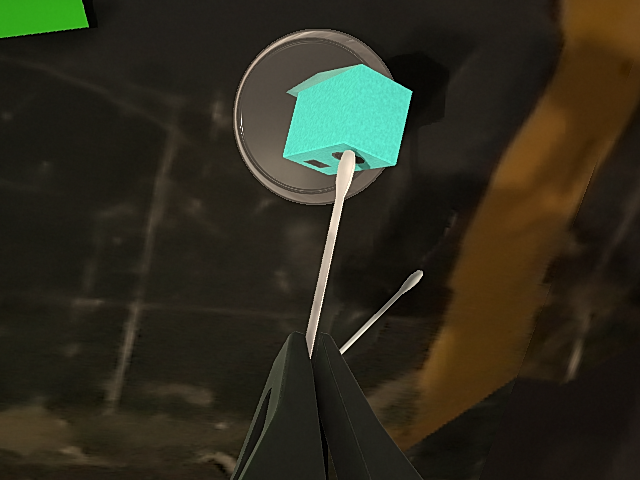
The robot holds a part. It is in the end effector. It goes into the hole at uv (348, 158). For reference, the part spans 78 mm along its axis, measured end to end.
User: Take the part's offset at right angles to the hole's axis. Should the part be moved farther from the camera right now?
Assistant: Yes

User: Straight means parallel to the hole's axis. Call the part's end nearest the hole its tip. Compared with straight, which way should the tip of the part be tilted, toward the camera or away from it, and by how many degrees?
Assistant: Toward the camera, 16°
